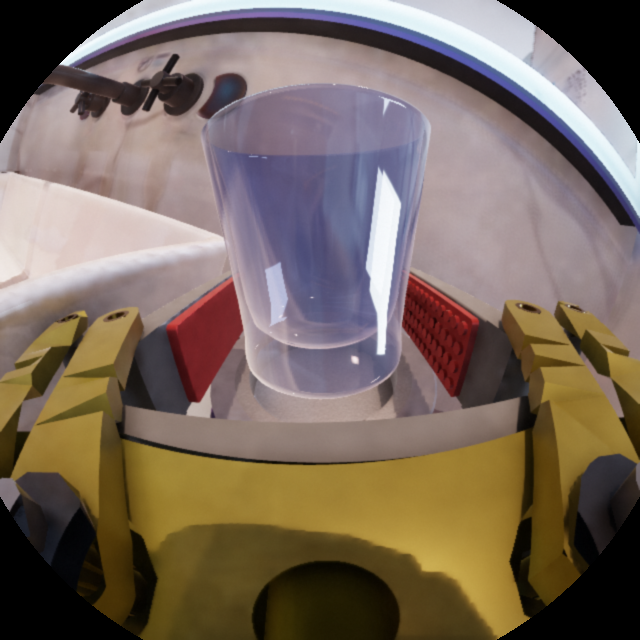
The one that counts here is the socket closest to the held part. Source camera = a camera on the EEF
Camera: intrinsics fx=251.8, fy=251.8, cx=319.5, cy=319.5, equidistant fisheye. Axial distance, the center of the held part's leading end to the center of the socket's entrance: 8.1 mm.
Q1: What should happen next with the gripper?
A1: Swing the held part's back end 6.6° towards the camera, pivoting on its leading end. Move the held part 1.2 mm towards the camera. Then guide it straight in.
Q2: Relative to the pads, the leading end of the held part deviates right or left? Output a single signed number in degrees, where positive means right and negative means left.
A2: 0.7
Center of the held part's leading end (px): (323, 350)
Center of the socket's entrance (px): (323, 367)
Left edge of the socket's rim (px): (250, 367)
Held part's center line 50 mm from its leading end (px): (319, 225)
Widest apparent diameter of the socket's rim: 148 px
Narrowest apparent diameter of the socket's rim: 102 px
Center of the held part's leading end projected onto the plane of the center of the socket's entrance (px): (323, 365)
